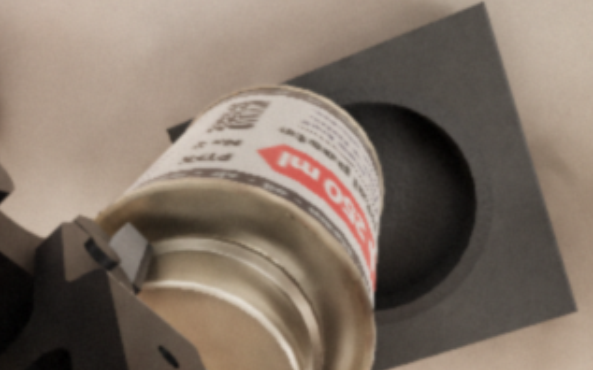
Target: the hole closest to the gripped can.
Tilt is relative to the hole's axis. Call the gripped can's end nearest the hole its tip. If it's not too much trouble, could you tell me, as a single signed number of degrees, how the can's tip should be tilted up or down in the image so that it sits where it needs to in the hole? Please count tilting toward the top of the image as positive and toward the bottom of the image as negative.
-13.7°
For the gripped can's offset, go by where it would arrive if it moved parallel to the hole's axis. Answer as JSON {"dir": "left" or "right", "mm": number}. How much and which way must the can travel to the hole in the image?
{"dir": "right", "mm": 29.7}
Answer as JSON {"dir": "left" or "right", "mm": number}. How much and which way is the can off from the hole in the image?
{"dir": "left", "mm": 29.7}
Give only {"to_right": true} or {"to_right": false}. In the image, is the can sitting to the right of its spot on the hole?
{"to_right": false}
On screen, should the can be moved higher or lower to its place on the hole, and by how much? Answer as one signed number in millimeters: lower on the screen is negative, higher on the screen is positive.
-8.9 mm
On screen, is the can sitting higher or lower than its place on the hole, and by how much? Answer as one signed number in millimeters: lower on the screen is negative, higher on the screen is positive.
+8.9 mm
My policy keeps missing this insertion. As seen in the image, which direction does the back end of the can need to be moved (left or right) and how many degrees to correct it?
Right, 5.9 degrees
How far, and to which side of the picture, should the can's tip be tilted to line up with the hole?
5.9° to the left
